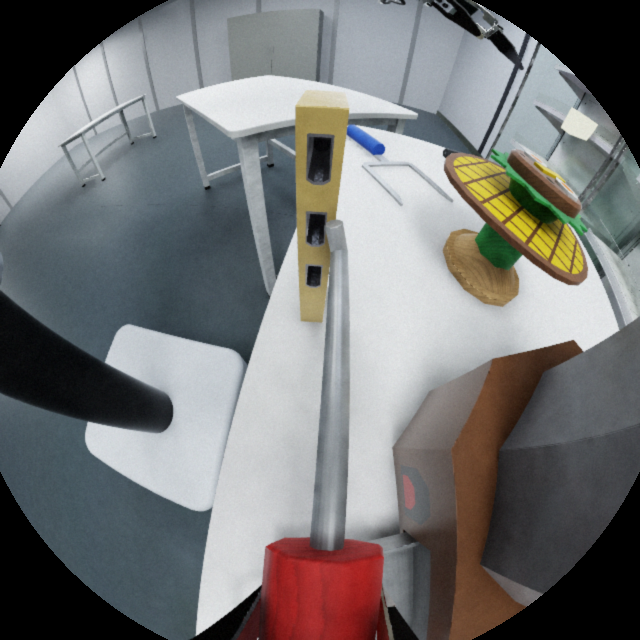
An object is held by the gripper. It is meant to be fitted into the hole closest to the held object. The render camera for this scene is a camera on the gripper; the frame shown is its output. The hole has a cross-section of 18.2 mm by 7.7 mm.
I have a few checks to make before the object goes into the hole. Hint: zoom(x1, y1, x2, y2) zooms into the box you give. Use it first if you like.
zoom(230, 140, 450, 360)
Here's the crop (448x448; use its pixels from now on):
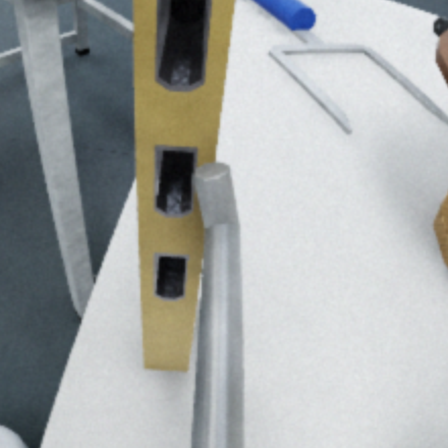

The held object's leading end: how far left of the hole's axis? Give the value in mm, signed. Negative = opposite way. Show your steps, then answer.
Leading end at (219, 198), hole at (174, 184)
Gap along the axis ≈ 4.7 mm
Pushed straight in, it lands at (219, 183)
Its miss has a component of 44.5 px right
Scale that way ≈ 4.71 px/mm
Offset = 44.5 / 4.71 = 9.4 mm
Answer: -9.4

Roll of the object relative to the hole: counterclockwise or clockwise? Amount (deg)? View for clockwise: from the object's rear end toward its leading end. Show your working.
Across its leading end, its midline runs from (203, 200) to (234, 196)
Matched to the hole, that would run from (203, 196) to (235, 200)
So it's rolled about 15° counterclockwise
Answer: counterclockwise, 15°

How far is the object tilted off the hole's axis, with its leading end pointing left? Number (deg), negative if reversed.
-1

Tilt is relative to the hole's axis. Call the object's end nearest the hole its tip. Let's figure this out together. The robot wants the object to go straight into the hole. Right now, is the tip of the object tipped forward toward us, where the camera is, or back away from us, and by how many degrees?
Back away from us, 12 degrees.

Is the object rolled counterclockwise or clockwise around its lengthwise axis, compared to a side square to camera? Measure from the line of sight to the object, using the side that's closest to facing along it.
counterclockwise
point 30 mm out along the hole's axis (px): (165, 297)
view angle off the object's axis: 31°
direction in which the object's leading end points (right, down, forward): [0.07, -0.77, 0.64]
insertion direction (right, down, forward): [0.05, -0.89, 0.46]
